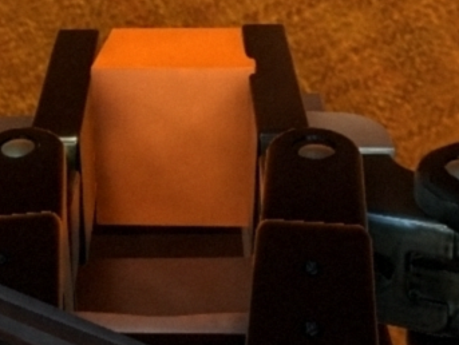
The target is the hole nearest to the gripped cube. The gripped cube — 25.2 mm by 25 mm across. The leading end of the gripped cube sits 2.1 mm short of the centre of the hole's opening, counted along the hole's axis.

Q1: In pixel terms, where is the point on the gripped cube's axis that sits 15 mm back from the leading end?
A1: (179, 107)
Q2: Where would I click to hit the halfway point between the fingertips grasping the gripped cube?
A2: (177, 81)
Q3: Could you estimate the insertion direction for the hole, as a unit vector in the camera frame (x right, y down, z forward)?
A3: [0.05, 0.96, 0.29]
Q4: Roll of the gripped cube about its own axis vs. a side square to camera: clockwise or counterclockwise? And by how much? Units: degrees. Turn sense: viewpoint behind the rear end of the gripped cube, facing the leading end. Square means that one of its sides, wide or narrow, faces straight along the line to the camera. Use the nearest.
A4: 4.5° clockwise
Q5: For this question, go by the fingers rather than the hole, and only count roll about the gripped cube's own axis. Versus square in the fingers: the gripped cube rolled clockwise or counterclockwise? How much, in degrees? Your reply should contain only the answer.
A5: 3.4° clockwise
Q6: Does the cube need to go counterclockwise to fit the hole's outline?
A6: Yes
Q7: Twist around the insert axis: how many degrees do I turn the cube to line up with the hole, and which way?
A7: 3.5°, counterclockwise
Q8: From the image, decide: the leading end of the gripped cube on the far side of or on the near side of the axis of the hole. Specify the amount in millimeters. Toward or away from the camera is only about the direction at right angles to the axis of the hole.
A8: 0.2 mm to the near side
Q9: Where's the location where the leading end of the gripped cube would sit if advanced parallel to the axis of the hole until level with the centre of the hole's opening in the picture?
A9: (182, 205)
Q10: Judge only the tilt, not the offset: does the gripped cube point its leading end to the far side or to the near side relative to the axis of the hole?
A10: Near side
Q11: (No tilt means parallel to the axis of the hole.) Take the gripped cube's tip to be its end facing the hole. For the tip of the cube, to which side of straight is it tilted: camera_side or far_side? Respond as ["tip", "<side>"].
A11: ["tip", "camera_side"]
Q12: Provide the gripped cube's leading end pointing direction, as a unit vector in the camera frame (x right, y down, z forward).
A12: [0.04, 0.99, 0.14]
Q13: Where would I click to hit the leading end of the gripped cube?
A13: (182, 194)
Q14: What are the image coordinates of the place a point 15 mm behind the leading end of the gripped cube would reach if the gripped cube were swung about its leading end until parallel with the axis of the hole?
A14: (179, 112)
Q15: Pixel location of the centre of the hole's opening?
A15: (157, 205)
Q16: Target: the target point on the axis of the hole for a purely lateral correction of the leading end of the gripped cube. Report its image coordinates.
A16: (156, 194)
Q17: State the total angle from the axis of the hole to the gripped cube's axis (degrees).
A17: 8.7
